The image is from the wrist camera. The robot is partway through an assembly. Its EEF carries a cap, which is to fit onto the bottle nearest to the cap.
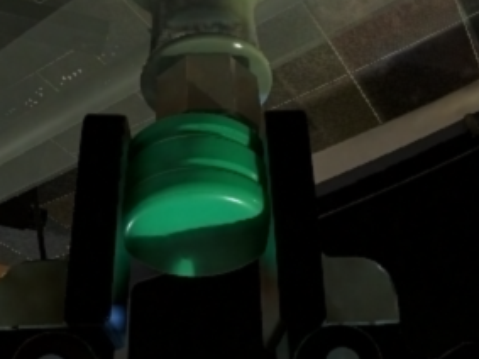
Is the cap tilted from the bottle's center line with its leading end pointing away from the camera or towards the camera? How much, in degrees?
Away, 5.3 degrees

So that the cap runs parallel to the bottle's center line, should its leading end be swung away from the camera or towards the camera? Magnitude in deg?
Towards, 5.3 degrees

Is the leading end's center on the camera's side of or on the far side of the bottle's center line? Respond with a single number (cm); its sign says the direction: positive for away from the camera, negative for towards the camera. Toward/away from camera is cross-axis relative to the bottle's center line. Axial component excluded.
0.0

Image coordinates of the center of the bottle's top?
[208, 143]

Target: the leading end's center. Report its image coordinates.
[195, 163]

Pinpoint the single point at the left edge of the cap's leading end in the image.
[123, 165]

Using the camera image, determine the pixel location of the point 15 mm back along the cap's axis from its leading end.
[197, 232]

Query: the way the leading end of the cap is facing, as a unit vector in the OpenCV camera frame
[0.01, -0.62, 0.78]

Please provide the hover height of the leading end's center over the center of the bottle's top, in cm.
0.4 cm

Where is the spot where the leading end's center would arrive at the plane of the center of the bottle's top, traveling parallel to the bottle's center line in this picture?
[195, 145]
